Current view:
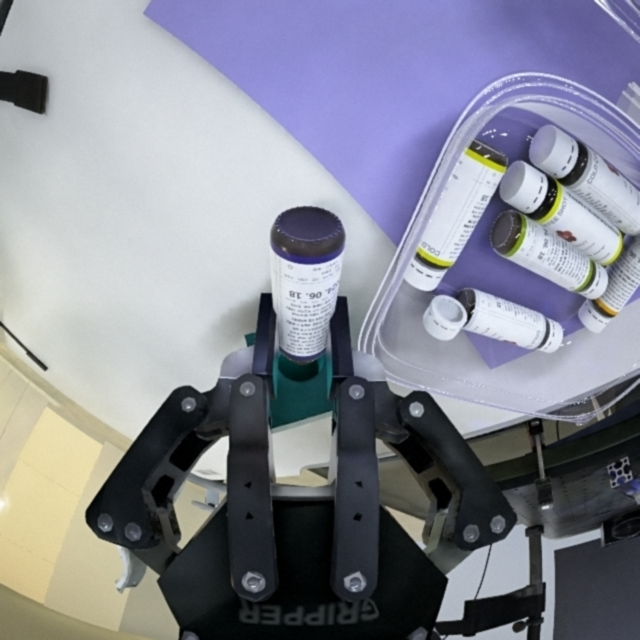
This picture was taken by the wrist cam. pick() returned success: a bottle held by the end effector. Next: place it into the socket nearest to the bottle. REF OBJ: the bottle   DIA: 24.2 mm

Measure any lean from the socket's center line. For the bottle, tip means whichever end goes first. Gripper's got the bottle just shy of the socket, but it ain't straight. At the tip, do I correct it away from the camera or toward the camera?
Away
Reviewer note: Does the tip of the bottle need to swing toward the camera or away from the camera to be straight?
The tip needs to swing 15° away from the camera.
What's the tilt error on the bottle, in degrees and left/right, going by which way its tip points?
5° right
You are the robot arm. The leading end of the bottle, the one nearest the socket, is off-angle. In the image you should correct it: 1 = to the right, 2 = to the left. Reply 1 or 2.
2
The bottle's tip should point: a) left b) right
a
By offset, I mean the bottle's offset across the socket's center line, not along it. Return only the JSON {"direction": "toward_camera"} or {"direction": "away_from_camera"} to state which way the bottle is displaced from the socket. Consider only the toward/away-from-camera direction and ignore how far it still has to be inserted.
{"direction": "toward_camera"}
